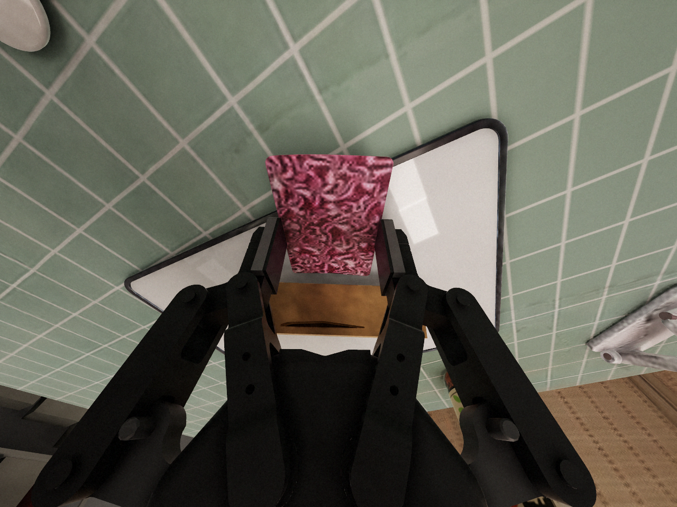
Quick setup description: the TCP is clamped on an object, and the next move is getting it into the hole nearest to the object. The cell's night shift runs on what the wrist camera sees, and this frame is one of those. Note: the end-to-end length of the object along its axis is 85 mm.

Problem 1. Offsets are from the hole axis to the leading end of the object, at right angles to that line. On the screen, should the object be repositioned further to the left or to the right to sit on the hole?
It should be repositioned further to the left.
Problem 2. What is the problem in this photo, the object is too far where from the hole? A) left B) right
B
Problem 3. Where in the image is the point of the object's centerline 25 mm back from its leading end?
[331, 250]
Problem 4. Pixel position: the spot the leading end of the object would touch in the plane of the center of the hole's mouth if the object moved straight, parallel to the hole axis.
[331, 276]
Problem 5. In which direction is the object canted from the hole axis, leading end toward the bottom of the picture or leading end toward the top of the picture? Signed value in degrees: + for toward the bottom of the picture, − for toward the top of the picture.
+18
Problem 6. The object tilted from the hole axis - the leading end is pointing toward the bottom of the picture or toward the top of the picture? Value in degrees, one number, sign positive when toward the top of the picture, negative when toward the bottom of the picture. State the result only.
-18
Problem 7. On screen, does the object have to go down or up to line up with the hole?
Down
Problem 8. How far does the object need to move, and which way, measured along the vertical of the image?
34.6 mm toward the bottom
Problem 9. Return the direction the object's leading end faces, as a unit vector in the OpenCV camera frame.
[-0.02, 0.67, 0.74]
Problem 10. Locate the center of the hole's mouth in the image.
[322, 324]
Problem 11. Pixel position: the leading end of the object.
[331, 273]
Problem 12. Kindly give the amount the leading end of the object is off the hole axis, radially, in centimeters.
3.50
